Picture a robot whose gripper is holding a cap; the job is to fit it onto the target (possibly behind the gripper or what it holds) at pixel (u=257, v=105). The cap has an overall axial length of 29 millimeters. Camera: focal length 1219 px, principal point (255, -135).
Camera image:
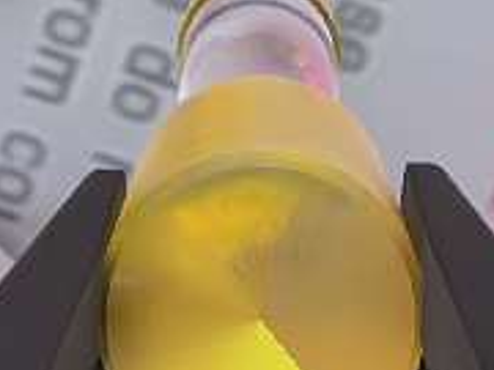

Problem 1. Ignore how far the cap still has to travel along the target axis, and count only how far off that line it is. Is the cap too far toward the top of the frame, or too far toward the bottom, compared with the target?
Too far toward the bottom
